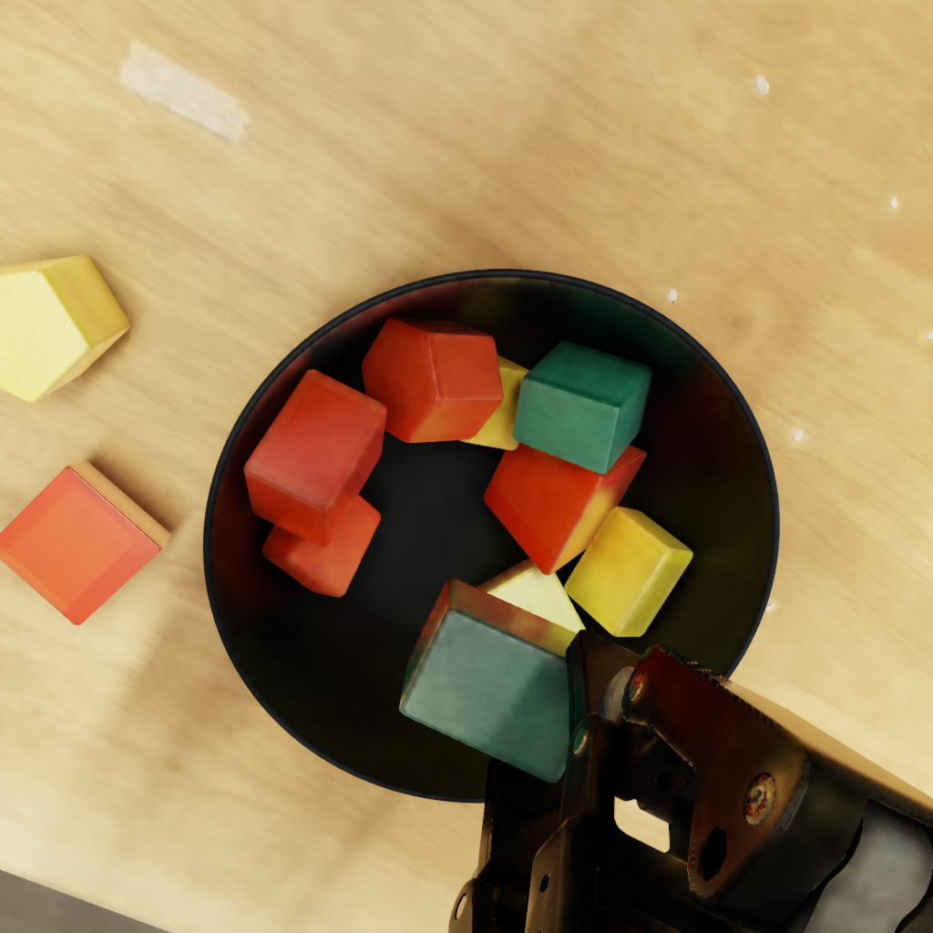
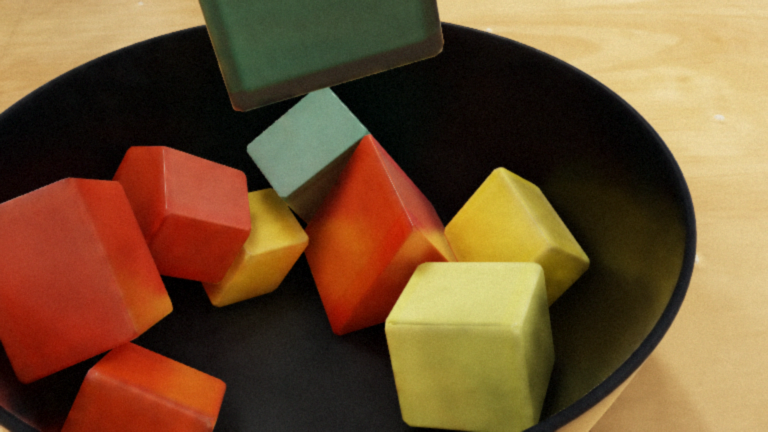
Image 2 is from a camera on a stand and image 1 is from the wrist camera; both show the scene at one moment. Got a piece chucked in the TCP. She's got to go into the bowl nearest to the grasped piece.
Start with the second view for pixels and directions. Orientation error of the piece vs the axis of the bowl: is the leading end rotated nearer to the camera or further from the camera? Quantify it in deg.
8° nearer
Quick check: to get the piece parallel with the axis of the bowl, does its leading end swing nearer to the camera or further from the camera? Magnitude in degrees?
8° further
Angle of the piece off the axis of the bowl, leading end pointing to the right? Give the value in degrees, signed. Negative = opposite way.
11
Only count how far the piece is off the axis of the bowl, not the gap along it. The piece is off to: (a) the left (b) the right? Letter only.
b
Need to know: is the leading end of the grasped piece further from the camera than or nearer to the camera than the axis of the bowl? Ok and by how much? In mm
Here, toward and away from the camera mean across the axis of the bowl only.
11 mm nearer
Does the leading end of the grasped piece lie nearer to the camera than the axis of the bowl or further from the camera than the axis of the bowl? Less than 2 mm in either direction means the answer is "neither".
nearer
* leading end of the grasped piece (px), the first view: [496, 650]
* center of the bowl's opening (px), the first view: [497, 564]
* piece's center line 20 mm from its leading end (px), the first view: [499, 674]
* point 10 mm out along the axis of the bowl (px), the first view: [501, 578]
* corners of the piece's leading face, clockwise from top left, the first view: [449, 572], [587, 637], [542, 726], [405, 663]
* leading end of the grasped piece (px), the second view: [329, 63]
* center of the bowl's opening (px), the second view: [315, 157]
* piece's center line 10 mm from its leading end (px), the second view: [317, 13]
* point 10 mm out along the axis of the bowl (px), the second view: [313, 121]
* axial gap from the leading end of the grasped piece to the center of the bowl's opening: 30 mm
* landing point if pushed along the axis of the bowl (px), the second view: [335, 184]
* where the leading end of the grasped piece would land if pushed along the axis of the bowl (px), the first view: [486, 599]
